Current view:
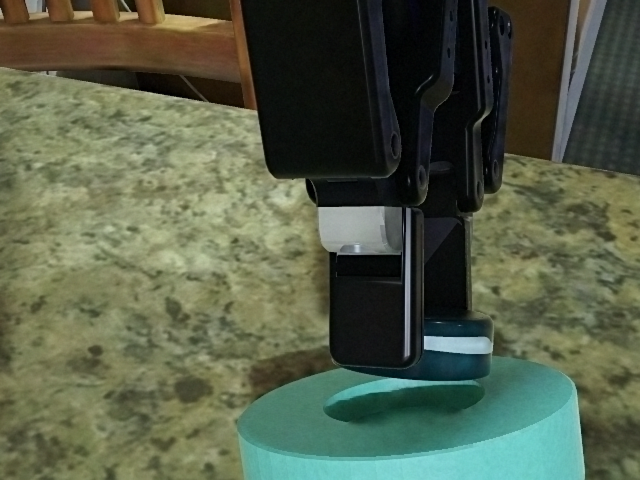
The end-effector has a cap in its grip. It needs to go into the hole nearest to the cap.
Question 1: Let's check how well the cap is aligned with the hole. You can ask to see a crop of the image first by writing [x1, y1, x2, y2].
[310, 180, 600, 470]
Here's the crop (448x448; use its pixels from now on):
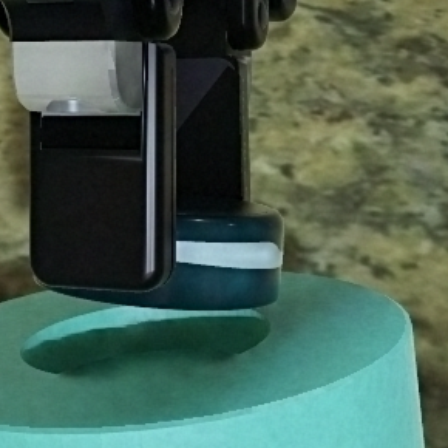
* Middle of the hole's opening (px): x=144, y=336
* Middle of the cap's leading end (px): x=155, y=288
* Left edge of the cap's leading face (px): x=33, y=279
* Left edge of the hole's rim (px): x=19, y=350
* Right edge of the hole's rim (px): x=270, y=323
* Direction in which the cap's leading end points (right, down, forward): [-0.06, 1.00, 0.03]
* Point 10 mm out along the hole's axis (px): x=137, y=278
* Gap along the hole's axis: 8 mm
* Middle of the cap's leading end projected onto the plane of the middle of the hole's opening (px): x=161, y=336
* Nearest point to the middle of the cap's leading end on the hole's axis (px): x=138, y=288

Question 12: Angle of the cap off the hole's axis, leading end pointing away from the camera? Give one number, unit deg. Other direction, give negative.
-5.3

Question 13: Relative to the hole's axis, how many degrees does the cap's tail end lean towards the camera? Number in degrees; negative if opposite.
-5.3

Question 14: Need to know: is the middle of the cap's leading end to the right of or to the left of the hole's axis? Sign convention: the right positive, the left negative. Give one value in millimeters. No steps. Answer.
3

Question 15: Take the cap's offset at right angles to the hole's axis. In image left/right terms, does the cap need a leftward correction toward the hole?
Yes

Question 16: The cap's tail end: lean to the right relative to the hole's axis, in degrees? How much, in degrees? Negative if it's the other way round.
10.7

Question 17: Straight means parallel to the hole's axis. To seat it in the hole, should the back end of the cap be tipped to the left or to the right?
left

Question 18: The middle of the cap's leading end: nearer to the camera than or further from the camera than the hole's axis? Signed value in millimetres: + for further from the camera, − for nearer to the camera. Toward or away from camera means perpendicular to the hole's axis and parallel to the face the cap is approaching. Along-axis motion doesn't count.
-1
